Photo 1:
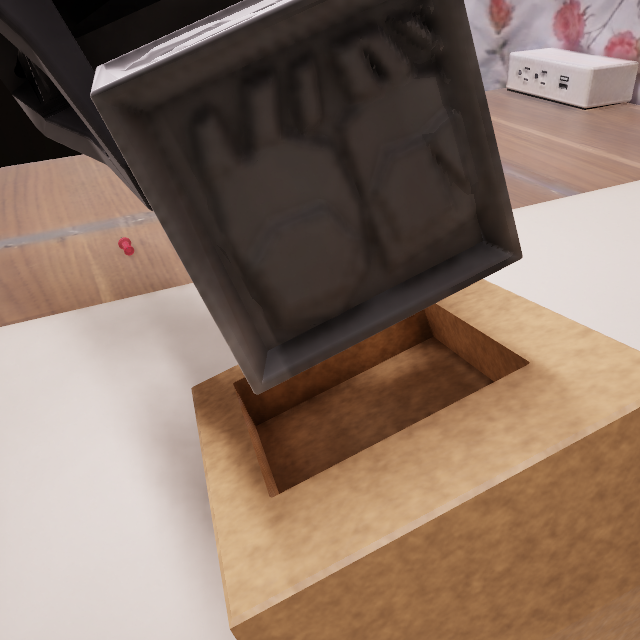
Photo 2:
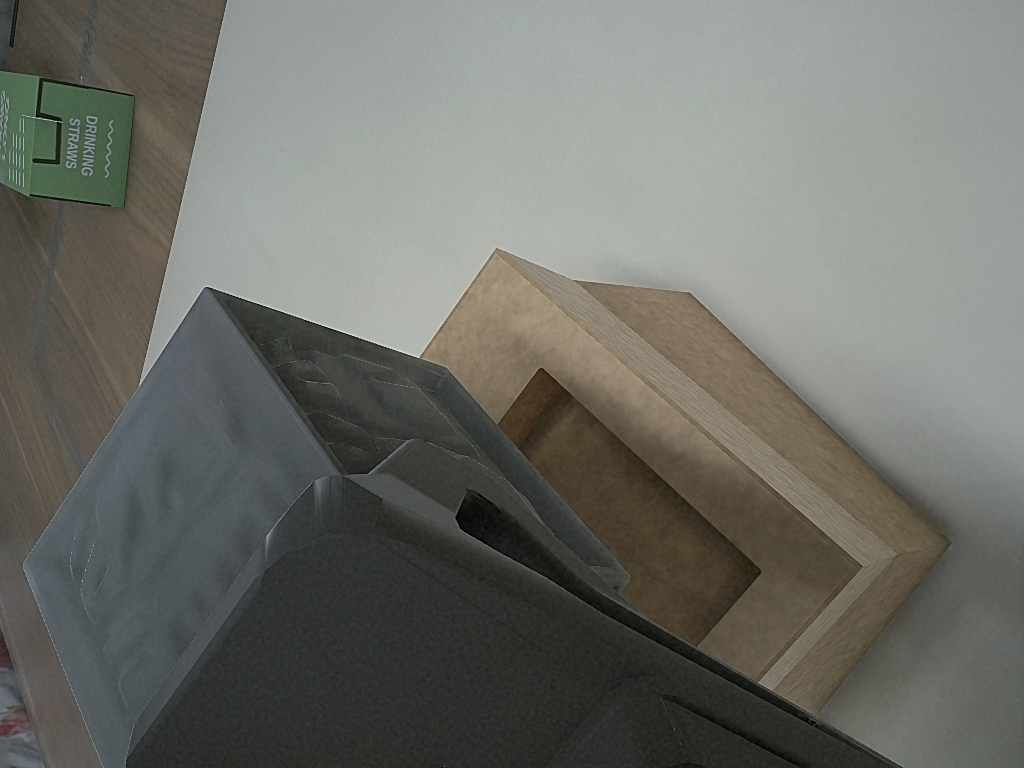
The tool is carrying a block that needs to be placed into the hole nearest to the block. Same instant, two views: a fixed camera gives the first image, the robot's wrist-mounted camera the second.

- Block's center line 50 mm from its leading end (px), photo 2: (199, 563)
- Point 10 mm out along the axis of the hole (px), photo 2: (527, 579)
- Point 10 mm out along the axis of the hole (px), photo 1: (343, 339)

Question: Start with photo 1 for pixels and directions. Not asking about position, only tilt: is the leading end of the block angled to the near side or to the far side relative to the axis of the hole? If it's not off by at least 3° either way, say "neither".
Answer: Far side
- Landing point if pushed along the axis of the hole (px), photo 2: (514, 567)
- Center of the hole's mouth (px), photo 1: (358, 374)
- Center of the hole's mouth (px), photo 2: (552, 575)
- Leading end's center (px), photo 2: (438, 578)
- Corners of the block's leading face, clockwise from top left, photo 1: (211, 284), (402, 189), (525, 258), (256, 397)

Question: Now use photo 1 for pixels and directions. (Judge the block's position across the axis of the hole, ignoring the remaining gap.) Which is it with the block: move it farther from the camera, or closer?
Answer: Move it farther from the camera, 6.1 mm.
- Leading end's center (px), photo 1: (343, 273)
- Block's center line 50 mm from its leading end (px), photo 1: (246, 33)
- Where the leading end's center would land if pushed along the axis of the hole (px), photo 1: (385, 376)

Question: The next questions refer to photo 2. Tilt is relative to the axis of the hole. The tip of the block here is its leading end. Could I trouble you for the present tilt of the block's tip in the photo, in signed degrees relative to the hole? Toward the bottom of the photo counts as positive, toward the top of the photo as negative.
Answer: +7°

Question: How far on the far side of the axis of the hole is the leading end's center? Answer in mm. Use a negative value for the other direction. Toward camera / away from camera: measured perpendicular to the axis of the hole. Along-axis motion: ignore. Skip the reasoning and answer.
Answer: 8.0

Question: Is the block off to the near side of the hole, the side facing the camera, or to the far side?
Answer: far
